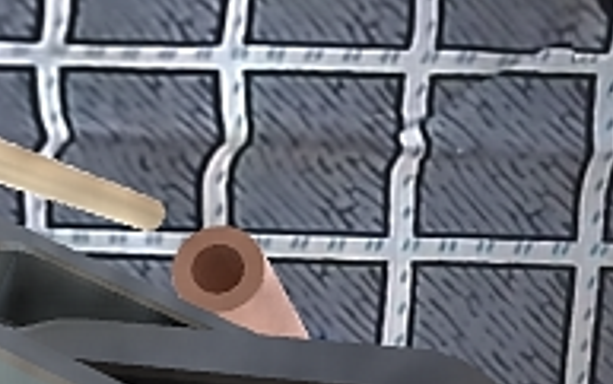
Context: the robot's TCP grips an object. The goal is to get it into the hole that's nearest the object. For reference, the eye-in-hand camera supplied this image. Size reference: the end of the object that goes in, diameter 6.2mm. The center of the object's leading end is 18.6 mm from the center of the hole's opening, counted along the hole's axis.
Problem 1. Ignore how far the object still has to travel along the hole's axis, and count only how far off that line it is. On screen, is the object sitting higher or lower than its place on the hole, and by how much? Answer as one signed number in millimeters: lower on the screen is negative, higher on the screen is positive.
+4.4 mm
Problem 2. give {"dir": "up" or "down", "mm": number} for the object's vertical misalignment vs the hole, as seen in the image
{"dir": "up", "mm": 4.4}
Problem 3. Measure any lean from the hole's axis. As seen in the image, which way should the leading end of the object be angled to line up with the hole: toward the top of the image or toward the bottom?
bottom
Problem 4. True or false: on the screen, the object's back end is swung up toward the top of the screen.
False
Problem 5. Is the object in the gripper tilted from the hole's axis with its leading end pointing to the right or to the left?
Right
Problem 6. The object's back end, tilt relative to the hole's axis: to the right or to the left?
Left
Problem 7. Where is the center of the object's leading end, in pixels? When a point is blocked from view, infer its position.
(152, 215)
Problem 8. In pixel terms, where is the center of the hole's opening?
(217, 268)
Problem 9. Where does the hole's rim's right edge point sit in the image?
(244, 264)
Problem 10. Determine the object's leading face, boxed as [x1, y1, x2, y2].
[137, 199, 167, 231]
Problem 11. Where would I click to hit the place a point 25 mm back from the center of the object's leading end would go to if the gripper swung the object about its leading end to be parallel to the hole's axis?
(115, 159)
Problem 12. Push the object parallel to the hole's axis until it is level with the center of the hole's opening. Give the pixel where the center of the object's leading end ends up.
(176, 252)
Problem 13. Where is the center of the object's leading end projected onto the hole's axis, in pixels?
(194, 232)
